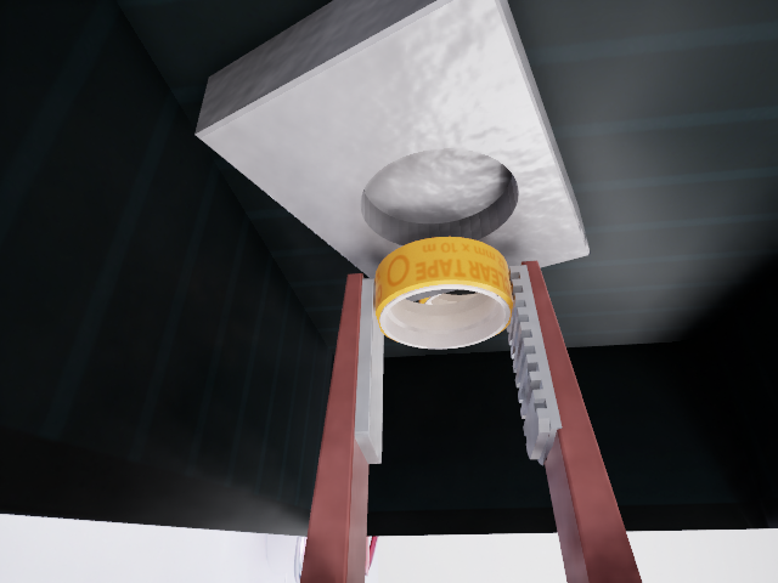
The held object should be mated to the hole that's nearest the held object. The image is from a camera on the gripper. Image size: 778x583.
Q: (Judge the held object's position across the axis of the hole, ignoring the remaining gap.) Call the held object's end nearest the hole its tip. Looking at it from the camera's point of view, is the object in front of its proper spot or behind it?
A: behind

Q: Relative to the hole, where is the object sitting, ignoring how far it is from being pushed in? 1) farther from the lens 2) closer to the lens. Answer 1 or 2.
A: 1

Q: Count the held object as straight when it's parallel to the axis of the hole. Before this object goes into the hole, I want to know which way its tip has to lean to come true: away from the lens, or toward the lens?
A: Toward the lens

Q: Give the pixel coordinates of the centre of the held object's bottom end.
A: (440, 275)

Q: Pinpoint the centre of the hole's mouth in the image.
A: (438, 206)

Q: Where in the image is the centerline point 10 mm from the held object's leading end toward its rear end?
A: (443, 308)

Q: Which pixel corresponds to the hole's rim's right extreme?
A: (518, 198)

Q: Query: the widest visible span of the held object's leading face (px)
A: 132

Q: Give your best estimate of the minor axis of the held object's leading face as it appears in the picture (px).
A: 74

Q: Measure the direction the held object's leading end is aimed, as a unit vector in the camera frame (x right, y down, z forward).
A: [0.00, -0.84, 0.54]

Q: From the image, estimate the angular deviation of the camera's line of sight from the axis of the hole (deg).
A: 52

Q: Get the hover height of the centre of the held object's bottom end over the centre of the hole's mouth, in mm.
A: 6.1

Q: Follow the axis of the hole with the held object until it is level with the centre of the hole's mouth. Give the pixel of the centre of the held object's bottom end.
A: (439, 256)

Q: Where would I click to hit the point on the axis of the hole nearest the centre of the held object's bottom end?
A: (440, 227)
